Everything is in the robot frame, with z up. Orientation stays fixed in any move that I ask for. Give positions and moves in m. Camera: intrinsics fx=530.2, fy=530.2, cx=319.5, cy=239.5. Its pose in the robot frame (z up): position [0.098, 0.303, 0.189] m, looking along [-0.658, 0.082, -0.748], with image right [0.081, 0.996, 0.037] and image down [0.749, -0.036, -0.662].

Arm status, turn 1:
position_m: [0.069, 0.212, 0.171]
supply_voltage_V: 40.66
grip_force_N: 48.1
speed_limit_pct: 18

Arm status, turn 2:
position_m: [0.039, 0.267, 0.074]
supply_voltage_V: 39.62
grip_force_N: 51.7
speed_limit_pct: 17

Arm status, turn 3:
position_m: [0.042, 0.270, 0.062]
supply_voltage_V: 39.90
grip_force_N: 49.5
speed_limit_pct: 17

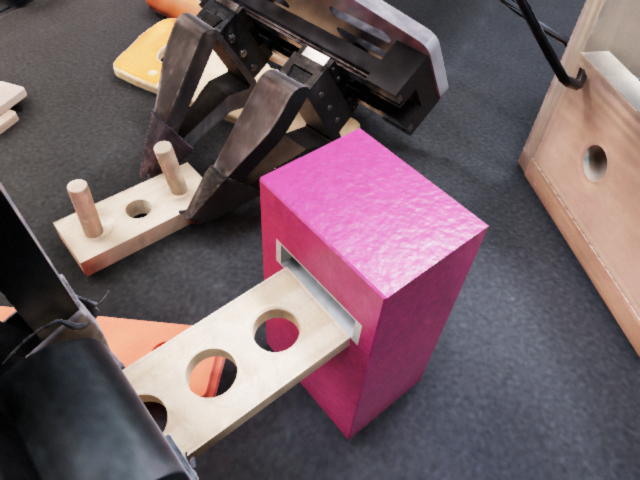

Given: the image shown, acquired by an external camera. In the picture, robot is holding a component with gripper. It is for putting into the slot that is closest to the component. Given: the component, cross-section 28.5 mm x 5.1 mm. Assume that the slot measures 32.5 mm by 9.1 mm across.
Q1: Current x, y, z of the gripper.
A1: [0.042, 0.270, 0.062]
